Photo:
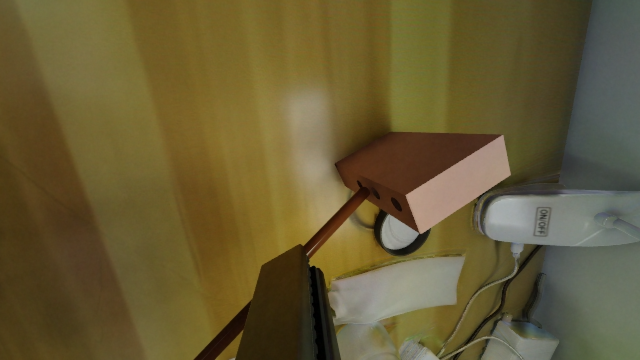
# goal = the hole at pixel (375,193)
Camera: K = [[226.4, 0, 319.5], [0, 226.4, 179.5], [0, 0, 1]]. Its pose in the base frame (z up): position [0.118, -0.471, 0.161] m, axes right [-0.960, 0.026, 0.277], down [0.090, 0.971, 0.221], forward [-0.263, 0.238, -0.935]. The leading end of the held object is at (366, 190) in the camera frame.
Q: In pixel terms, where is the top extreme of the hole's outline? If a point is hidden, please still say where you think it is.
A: (371, 187)
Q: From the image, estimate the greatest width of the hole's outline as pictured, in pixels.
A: 14
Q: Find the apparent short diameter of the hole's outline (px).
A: 4
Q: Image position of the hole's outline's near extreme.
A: (377, 192)
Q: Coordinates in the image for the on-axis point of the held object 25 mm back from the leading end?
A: (337, 219)
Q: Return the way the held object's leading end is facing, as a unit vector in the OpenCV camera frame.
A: [0.68, -0.61, 0.41]
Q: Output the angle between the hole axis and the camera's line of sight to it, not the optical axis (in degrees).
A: 72
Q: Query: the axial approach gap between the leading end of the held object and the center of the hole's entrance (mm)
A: 2
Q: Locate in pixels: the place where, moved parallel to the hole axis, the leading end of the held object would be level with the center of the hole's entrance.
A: (368, 188)
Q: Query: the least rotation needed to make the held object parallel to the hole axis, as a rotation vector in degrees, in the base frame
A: [-8, 18, -5]
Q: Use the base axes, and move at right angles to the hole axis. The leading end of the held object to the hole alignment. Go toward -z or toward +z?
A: +z
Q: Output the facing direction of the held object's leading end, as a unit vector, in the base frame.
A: [-0.82, -0.47, -0.33]
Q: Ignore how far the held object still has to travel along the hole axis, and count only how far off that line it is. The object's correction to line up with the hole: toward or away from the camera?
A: Toward
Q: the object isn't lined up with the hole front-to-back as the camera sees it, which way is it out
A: back, away from the camera
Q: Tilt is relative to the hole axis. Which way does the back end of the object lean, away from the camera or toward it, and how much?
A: Toward the camera, 15 degrees.
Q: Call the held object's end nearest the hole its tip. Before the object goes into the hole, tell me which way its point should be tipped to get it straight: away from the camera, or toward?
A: Toward
